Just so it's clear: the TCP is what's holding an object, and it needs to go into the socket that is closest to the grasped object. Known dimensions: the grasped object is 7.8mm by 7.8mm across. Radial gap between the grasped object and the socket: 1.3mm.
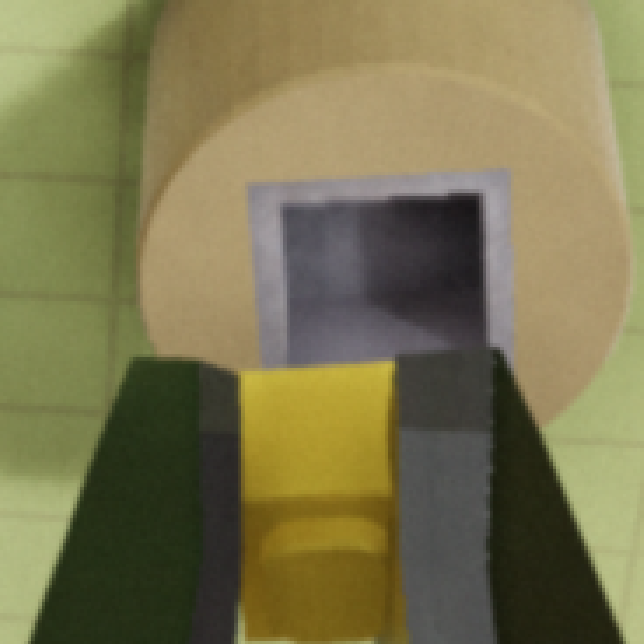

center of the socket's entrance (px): [383, 284]
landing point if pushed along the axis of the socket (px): [321, 225]
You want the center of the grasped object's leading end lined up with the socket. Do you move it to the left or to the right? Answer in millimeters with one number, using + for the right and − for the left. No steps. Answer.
+3.0
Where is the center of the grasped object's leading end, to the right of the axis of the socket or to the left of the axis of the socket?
left
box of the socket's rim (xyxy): [274, 192, 490, 373]
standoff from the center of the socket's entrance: 17.5 mm
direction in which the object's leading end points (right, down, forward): [0.06, -0.58, 0.81]
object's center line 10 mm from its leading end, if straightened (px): [328, 577]
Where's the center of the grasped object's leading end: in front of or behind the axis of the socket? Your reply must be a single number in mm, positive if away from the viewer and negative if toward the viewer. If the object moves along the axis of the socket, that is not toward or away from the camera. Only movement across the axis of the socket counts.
-3.7
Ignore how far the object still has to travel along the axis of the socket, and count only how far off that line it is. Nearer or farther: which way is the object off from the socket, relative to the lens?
Nearer
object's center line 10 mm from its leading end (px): [328, 575]
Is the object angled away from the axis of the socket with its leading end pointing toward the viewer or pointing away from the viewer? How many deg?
away, 1 deg
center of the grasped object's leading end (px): [325, 436]
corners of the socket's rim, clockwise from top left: [274, 204], [484, 192], [490, 363], [287, 373]
